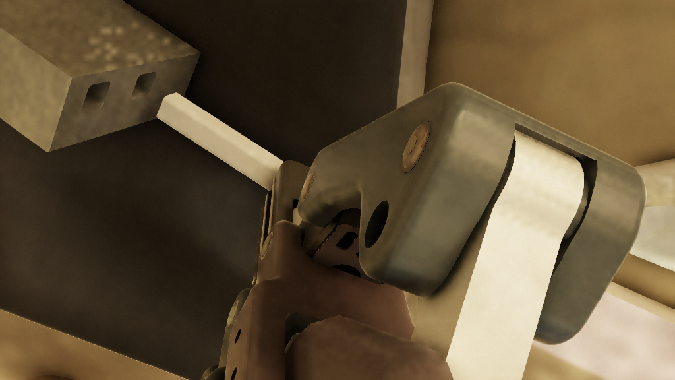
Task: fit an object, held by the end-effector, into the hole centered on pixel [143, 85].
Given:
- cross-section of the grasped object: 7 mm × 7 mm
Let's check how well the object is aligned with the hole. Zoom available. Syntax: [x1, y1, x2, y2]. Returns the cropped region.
[110, 20, 260, 170]
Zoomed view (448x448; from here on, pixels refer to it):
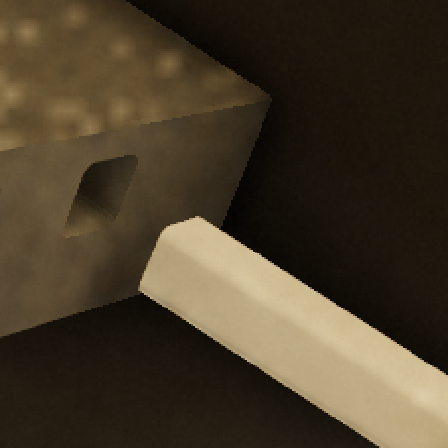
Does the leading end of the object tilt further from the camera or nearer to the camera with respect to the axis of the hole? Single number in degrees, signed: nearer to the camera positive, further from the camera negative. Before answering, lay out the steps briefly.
Leading end at [170, 254]
20 mm back along its center line: [350, 370]
If it were straight, that would be at [344, 373]
The difference has a component of 3.7 px further from the camera
At about 3.85 px/mm, that's 3.7 / 3.85 = 1.0 mm
Its rear end leans asin(1.0 / 20) = 3° that way, so its leading end points nearer to the camera
So: 3
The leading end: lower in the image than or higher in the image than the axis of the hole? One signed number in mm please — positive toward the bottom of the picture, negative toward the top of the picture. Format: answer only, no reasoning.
0.8
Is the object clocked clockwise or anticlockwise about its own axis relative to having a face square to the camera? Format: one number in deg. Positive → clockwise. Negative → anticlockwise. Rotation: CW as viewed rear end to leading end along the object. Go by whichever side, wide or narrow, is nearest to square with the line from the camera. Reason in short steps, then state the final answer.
Across its leading end, its midline runs from [157, 286] to [184, 221]
Square to the camera, that would run from [149, 286] to [192, 221]
So it's rolled about 27° anticlockwise
So: -27
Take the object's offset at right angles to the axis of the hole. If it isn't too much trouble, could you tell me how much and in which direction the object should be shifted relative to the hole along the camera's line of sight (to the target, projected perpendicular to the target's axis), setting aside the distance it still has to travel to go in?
6.4 mm toward the camera
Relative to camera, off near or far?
Far
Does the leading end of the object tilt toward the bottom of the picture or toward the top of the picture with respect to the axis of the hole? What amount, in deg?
1° down
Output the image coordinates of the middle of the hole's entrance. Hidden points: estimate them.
[101, 195]
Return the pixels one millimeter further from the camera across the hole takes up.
5.6
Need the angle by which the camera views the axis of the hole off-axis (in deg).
62
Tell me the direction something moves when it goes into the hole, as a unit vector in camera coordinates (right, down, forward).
[-0.82, -0.55, 0.17]
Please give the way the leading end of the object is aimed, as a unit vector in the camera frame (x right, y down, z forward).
[-0.83, -0.54, 0.12]
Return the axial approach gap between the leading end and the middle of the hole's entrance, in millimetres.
5.5
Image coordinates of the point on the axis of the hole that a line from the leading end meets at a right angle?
[149, 228]
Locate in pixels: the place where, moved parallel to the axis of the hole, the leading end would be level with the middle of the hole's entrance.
[124, 222]
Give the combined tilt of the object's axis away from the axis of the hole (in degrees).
3
